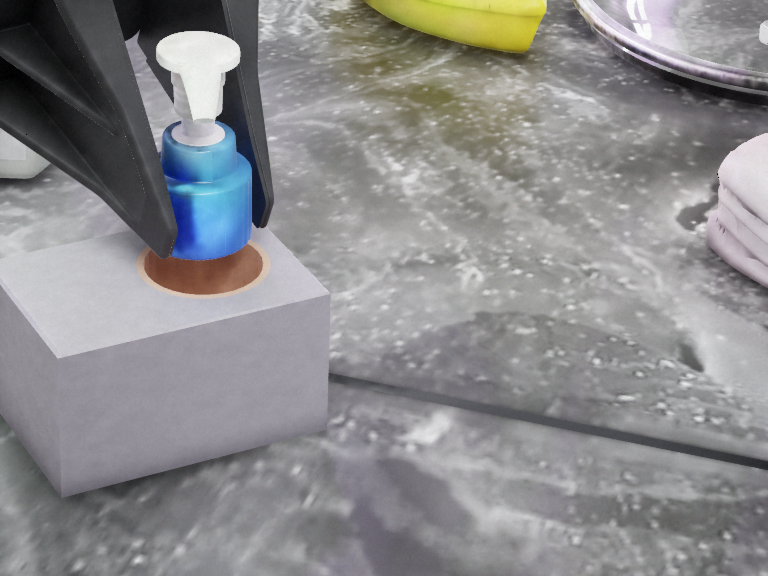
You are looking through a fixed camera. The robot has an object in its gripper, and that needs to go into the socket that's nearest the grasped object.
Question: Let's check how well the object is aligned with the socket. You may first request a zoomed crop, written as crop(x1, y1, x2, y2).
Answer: crop(0, 0, 400, 400)
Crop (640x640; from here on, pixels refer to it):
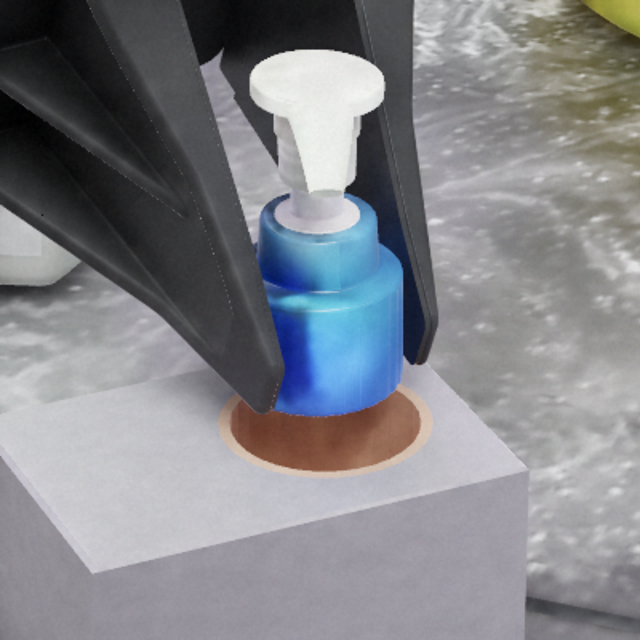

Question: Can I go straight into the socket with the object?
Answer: No. Move the object 1.5 mm to the right and 2.4 mm nearer to the camera. Then push it straight in.

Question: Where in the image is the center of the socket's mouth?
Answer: (325, 422)

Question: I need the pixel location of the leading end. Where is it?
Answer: (316, 375)

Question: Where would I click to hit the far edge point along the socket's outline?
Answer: (325, 374)

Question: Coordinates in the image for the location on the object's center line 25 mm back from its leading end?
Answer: (317, 249)

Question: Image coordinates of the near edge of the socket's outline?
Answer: (325, 471)

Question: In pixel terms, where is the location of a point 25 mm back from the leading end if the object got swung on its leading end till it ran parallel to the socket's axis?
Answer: (317, 250)

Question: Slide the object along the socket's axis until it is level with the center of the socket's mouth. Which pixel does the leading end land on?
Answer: (316, 415)

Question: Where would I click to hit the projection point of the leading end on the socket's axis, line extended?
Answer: (325, 382)
